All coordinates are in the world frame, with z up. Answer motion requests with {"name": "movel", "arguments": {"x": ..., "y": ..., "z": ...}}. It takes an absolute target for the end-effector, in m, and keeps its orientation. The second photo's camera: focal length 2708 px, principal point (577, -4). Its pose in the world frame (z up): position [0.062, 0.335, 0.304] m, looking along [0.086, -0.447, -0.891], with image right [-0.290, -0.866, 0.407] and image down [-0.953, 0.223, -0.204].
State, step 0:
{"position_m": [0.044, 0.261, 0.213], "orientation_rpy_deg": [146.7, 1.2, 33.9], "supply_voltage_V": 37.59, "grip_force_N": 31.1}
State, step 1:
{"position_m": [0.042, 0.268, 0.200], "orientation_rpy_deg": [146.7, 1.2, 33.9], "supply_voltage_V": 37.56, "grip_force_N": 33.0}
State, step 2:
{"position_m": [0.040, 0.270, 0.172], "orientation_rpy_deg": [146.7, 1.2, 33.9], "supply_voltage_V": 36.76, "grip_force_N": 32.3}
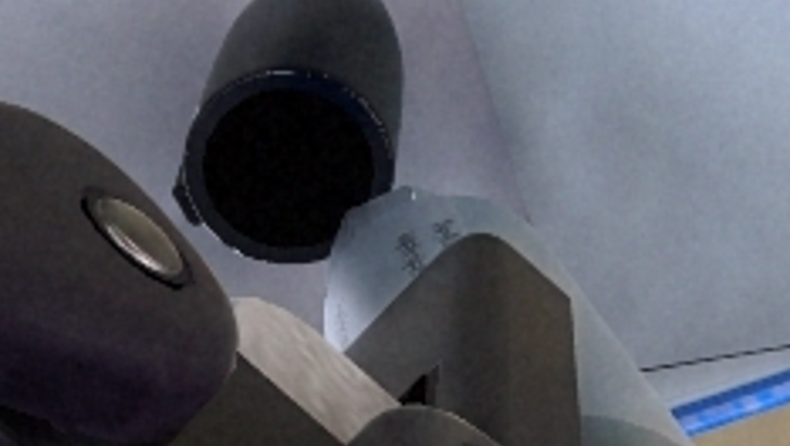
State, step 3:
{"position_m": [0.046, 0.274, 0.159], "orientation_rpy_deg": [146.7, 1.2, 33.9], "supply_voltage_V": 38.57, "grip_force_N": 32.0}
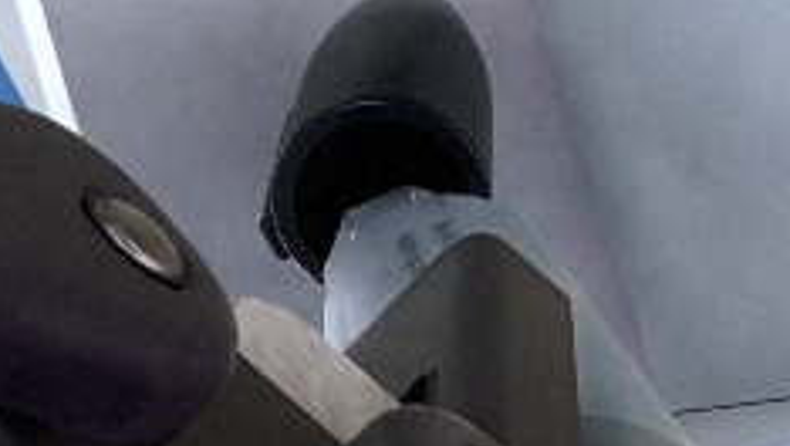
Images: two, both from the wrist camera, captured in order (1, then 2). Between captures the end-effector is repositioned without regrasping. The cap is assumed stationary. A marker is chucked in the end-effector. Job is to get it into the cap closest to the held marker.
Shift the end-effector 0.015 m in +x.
{"name": "movel", "arguments": {"x": 0.061, "y": 0.274, "z": 0.159}}

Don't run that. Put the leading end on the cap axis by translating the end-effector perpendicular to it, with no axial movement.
{"name": "movel", "arguments": {"x": 0.047, "y": 0.277, "z": 0.157}}

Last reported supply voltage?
38.57 V

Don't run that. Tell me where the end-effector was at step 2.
[0.040, 0.270, 0.172]
